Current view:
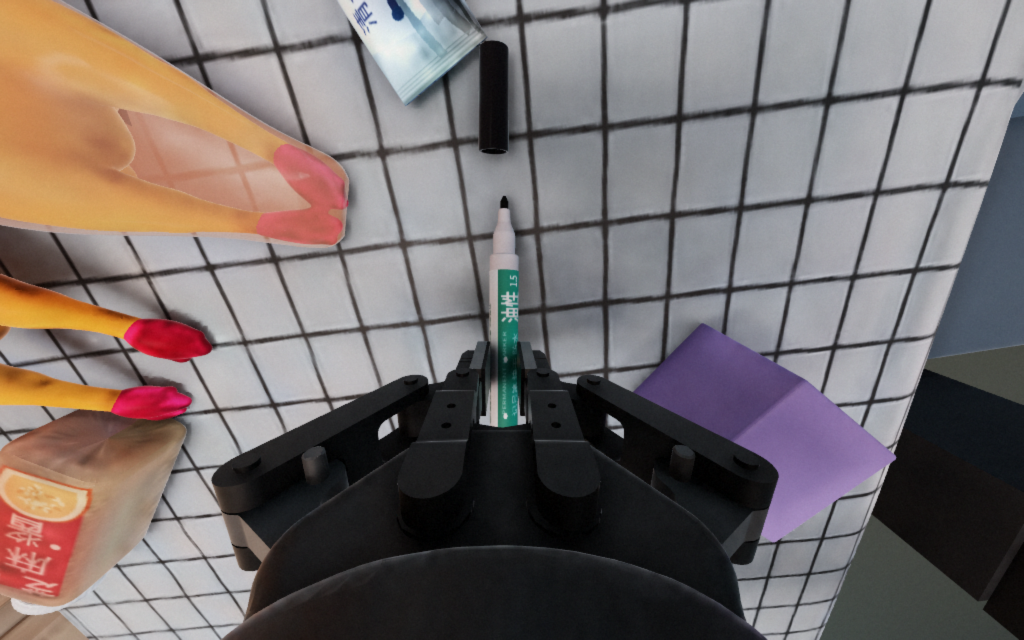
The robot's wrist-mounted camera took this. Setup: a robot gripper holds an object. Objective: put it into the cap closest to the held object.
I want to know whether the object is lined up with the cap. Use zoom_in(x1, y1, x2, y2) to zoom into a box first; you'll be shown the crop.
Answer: zoom_in(420, 130, 570, 280)
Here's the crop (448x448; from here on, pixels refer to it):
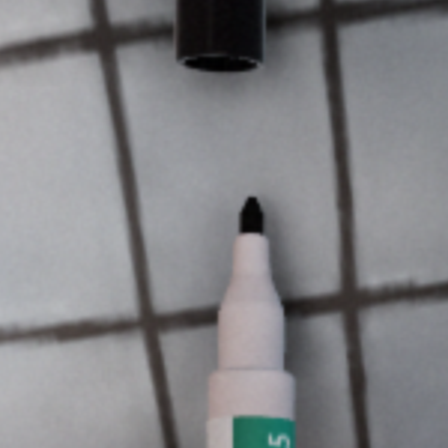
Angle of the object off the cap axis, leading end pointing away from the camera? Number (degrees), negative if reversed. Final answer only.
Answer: 19
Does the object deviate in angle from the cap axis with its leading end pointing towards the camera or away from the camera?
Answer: Away
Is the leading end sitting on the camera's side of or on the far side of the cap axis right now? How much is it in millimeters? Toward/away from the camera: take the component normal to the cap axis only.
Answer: Can't tell exactly from this view: somewhere between 1.0 mm to the camera's side and 10.0 mm to the far side. A closer look or another angle would help.
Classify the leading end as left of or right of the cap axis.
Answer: Right
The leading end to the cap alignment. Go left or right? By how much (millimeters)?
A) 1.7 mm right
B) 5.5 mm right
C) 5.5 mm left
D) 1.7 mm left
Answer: C
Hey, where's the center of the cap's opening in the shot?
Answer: (220, 64)
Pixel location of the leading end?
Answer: (251, 198)
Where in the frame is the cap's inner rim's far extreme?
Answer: (220, 71)
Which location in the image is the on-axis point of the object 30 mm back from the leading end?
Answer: (251, 368)
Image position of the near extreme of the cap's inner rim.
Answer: (219, 57)
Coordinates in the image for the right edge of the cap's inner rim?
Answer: (256, 65)
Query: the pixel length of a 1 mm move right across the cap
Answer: 6.0
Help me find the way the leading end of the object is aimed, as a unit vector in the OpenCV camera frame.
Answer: [0.00, -1.00, -0.02]
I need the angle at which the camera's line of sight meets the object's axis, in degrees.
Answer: 68°
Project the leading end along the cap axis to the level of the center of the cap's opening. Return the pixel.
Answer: (253, 67)
